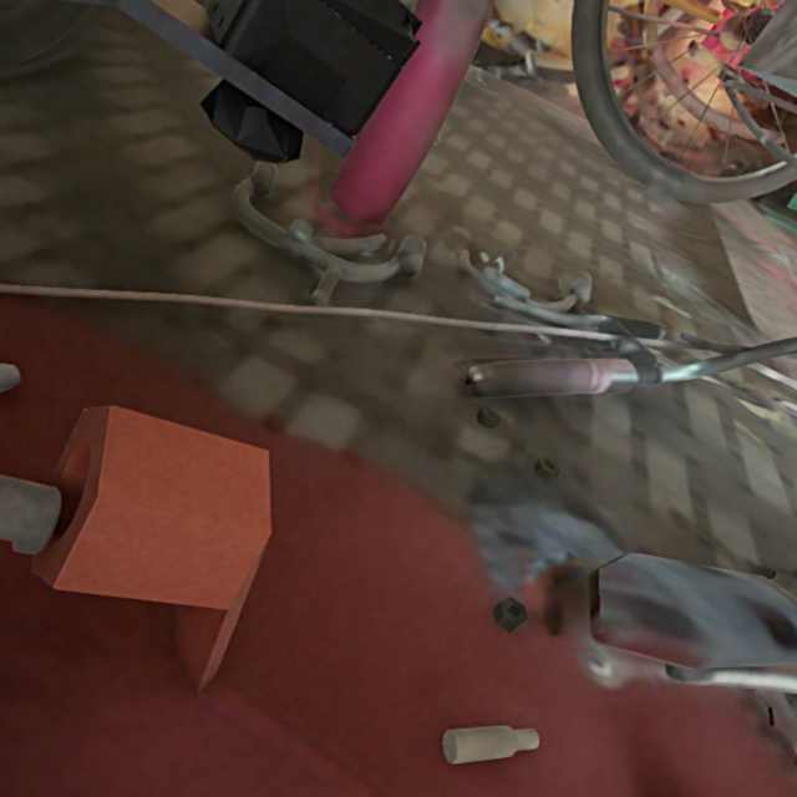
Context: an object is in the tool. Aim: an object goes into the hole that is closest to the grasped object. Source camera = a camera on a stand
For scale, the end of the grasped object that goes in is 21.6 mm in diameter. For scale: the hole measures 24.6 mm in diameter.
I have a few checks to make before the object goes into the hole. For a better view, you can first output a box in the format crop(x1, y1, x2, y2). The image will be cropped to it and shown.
crop(0, 380, 260, 640)
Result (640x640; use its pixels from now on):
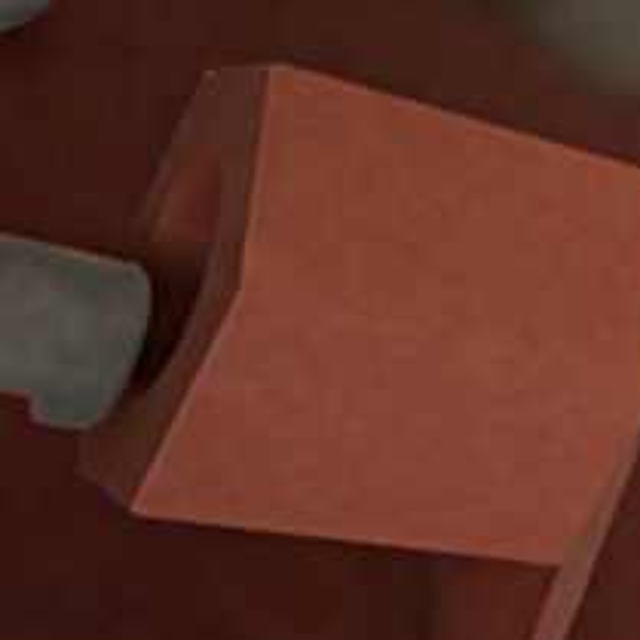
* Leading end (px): (119, 348)
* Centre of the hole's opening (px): (170, 271)
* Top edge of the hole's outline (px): (208, 148)
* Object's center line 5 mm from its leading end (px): (65, 337)
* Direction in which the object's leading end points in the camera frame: [0.73, 0.32, 0.60]
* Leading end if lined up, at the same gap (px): (162, 270)
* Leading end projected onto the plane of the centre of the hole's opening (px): (127, 349)

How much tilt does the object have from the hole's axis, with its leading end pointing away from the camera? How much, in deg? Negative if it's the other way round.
1

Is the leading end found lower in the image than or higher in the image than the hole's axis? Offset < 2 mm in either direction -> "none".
Lower

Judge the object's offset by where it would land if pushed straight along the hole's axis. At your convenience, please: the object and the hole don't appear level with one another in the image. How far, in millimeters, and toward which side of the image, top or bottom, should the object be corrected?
Toward the top, 8.1 mm

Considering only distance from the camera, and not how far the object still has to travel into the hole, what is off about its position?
It is too far from the camera
